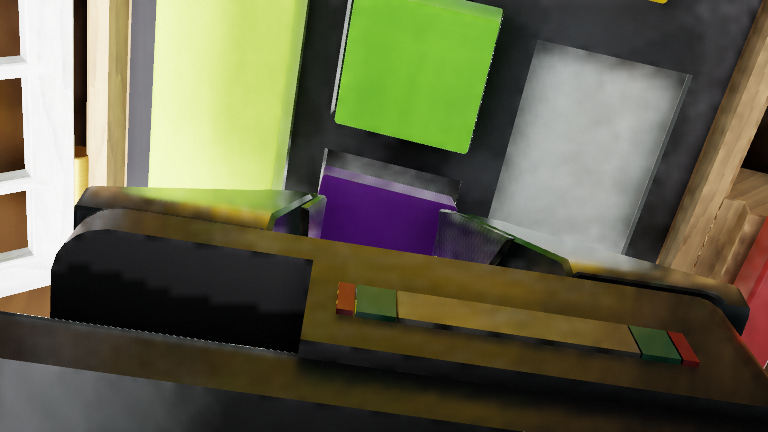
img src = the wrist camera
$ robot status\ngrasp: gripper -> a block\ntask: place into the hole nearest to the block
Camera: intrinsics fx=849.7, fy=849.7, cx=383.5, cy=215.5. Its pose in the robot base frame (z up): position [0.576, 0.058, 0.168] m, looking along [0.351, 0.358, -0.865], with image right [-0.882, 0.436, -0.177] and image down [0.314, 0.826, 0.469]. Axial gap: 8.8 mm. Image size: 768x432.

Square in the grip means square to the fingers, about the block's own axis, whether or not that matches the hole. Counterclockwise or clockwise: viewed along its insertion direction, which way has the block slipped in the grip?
It has slipped clockwise in the grip.
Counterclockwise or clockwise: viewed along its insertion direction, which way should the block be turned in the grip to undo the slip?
It should be turned counterclockwise in the grip.
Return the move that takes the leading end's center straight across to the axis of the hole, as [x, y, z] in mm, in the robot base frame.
[0.2, 0.4, 0.0]
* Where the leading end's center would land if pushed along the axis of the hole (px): (380, 222)
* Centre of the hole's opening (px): (380, 223)
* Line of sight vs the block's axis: 15°
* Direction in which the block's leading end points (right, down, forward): [-0.03, -0.23, 0.97]
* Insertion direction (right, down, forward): [0.18, -0.47, 0.87]
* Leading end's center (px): (372, 242)
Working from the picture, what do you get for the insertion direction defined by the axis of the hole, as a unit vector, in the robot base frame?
[0.00, 0.00, -1.00]
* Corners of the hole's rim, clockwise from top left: (324, 147), (462, 180), (433, 295), (306, 263)
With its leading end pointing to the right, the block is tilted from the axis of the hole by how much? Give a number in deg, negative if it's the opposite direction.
-6
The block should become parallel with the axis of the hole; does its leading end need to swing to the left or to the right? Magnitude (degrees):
Right, 6°
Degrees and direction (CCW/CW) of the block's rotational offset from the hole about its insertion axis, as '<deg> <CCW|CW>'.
3 CW
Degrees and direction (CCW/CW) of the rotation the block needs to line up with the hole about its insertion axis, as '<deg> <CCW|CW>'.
3 CCW
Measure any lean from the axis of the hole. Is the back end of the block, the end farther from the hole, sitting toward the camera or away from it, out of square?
Toward the camera
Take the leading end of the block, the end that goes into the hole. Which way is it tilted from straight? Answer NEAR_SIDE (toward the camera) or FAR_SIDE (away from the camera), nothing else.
FAR_SIDE
